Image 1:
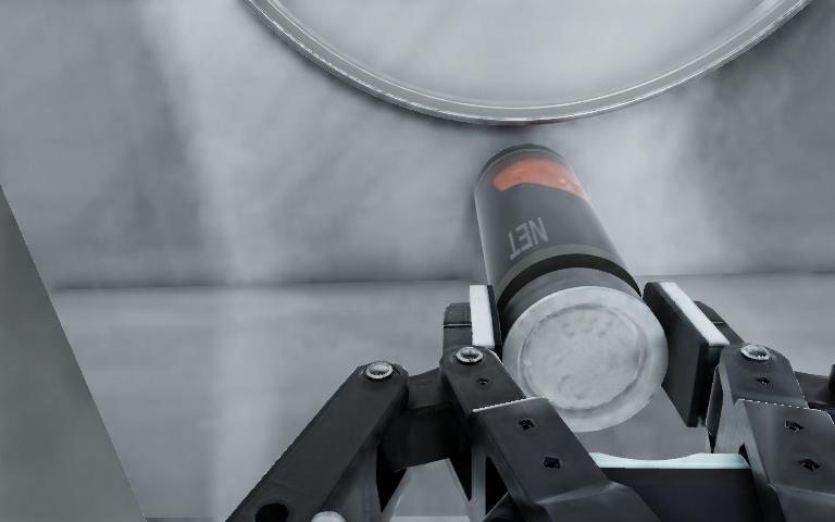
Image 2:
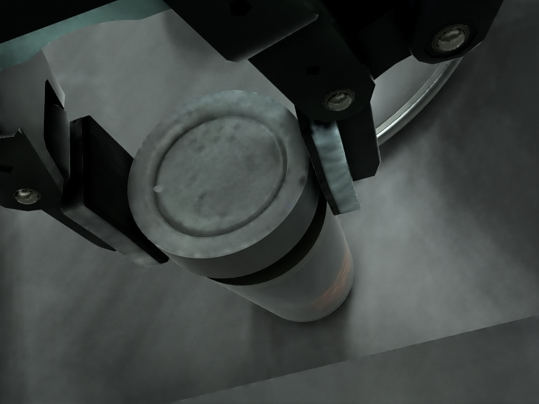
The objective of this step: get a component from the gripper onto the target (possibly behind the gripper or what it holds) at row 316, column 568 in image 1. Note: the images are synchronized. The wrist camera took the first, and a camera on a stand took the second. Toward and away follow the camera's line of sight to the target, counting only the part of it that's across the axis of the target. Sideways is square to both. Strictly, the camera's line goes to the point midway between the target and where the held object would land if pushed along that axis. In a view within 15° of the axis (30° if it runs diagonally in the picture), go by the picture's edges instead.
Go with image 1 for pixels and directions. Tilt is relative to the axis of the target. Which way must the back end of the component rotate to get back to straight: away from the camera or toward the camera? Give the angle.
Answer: Away from the camera, 9°
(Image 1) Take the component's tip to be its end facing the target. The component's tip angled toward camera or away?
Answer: away
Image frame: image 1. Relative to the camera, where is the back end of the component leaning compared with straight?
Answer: Toward the camera
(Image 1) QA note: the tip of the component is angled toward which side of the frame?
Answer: Left
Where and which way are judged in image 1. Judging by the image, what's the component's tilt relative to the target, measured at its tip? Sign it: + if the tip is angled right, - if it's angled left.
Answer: -3°
